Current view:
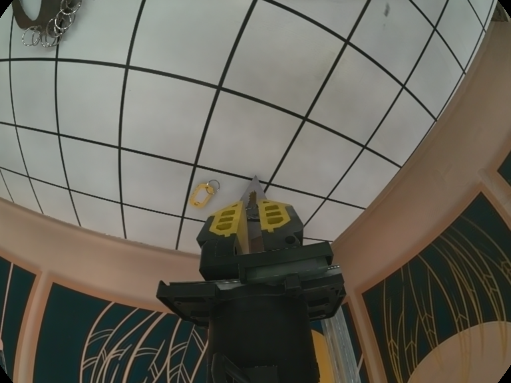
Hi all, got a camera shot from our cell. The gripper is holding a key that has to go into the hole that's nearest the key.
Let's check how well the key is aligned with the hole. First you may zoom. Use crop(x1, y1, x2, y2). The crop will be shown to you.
crop(190, 160, 290, 260)
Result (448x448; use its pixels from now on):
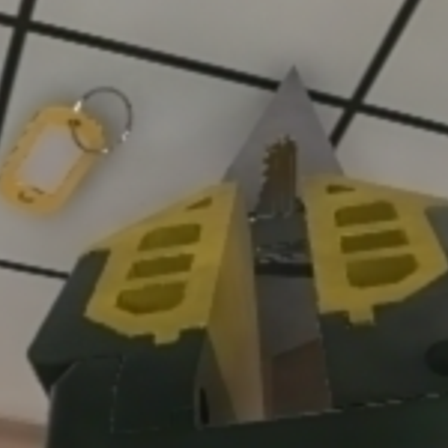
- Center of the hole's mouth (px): [278, 269]
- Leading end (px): [279, 257]
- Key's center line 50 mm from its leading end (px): [277, 143]
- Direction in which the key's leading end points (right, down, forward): [-0.01, 0.51, 0.86]
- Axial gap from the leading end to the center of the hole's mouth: 4.7 mm
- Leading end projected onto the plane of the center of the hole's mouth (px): [279, 270]
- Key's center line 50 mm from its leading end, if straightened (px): [279, 81]
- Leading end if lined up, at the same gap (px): [278, 255]
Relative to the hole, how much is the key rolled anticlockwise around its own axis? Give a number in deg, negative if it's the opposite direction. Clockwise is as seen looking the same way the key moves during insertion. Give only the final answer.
14
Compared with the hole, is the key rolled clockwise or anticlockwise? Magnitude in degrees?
Anticlockwise, 14°
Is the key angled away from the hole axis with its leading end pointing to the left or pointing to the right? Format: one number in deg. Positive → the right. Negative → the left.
0
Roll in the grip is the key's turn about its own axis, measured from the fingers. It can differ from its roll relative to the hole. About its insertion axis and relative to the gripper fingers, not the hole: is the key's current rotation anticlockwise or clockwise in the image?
anticlockwise
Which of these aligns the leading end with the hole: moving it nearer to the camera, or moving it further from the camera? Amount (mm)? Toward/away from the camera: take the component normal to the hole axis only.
Further, 0.5 mm
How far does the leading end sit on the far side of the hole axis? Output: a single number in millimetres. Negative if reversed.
-0.5
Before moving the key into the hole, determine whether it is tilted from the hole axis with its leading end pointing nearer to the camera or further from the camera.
Further
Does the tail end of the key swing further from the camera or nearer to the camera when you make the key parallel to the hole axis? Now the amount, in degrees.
Further, 17°
